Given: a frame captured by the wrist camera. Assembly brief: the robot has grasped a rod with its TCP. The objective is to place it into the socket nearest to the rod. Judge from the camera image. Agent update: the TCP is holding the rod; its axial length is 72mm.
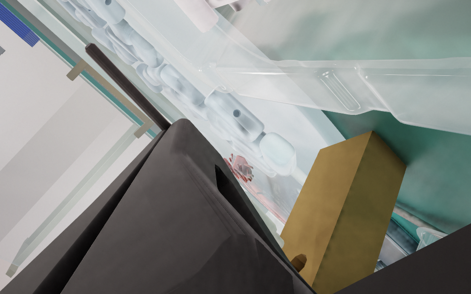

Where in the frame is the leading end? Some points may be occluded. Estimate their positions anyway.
(280, 245)
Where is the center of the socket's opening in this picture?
(296, 264)
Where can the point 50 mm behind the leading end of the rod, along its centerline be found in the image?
(162, 122)
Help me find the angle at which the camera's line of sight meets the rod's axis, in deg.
44 degrees
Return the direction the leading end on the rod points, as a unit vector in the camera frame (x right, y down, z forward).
[0.54, 0.63, 0.56]
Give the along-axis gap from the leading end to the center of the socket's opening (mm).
7 mm
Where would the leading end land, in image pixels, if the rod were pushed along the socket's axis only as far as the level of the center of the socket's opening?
(296, 260)
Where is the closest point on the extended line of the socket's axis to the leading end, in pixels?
(280, 249)
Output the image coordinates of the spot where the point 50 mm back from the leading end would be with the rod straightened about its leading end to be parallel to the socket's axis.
(138, 119)
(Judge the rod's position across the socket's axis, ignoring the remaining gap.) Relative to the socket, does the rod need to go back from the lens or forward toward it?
Forward toward the lens, 2 mm.
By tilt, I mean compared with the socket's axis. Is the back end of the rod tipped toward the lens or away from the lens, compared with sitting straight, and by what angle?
Toward the lens, 17°
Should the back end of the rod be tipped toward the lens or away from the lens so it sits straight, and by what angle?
Away from the lens, 17°
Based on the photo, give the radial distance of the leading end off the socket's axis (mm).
2 mm
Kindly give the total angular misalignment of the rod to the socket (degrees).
18 degrees
